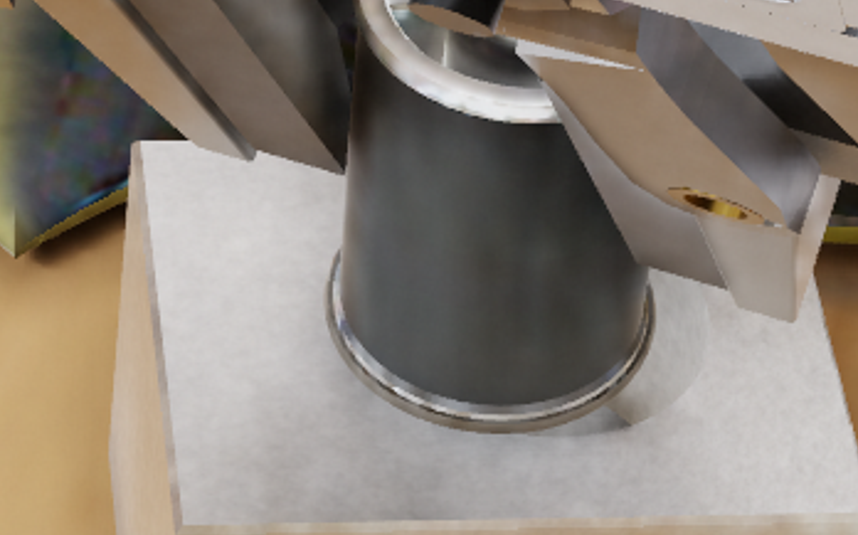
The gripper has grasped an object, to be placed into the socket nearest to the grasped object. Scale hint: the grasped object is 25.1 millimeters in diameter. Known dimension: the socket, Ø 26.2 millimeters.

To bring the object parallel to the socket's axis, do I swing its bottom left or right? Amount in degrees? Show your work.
Bottom at (489, 308)
20 mm back along its center line: (510, 122)
If it were straight, that would be at (520, 112)
The difference has a component of 8.3 px left
At about 13.82 px/mm, that's 8.3 / 13.82 = 0.6 mm
Its rear end leans asin(0.6 / 20) = 2° that way, so its bottom points right
Answer: 2 deg left
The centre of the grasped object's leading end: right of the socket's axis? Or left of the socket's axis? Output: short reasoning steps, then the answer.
Bottom at (489, 308), socket at (540, 313)
Gap along the axis ≈ 2.6 mm
Pushed straight in, it lands at (485, 333)
Its miss has a component of 50.7 px left
Scale that way ≈ 13.13 px/mm
Offset = 50.7 / 13.13 = 3.9 mm
Answer: Left
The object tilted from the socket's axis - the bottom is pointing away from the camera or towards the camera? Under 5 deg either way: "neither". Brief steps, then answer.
If it were straight, the object would be seen about 46° from end-on
It's seen about 43° from end-on
Its rear end leans 46 - 43 = 3° towards the camera, so its bottom points away from the camera
Answer: neither
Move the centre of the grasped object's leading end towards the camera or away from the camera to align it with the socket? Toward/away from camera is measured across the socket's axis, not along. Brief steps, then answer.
Bottom at (489, 308), socket at (540, 313)
Gap along the axis ≈ 2.6 mm
Pushed straight in, it lands at (485, 333)
Its miss has a component of 28.1 px towards the camera
Scale that way ≈ 9.13 px/mm
Offset = 28.1 / 9.13 = 3.1 mm
Answer: Away
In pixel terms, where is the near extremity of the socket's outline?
(521, 434)
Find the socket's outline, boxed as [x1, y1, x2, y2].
[370, 196, 710, 437]
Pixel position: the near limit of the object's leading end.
(469, 432)
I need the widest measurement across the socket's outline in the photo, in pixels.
344
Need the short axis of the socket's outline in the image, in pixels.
237
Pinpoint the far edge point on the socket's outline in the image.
(558, 198)
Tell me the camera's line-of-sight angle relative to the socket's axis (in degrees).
46
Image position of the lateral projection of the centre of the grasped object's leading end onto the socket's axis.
(544, 289)
